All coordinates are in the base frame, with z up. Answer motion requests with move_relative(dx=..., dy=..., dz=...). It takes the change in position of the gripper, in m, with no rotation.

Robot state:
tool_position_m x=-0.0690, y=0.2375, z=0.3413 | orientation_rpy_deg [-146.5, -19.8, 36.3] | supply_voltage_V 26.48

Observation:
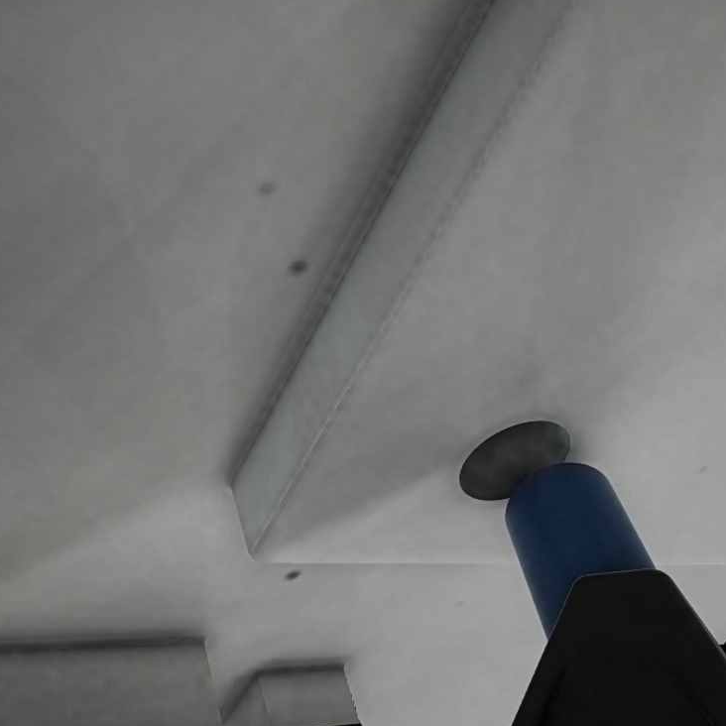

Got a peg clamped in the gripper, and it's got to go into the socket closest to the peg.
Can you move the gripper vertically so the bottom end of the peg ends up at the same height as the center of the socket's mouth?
move_relative(dx=0.0000, dy=0.0000, dz=-0.0070)

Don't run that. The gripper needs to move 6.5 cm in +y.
move_relative(dx=0.0000, dy=0.0650, dz=0.0000)
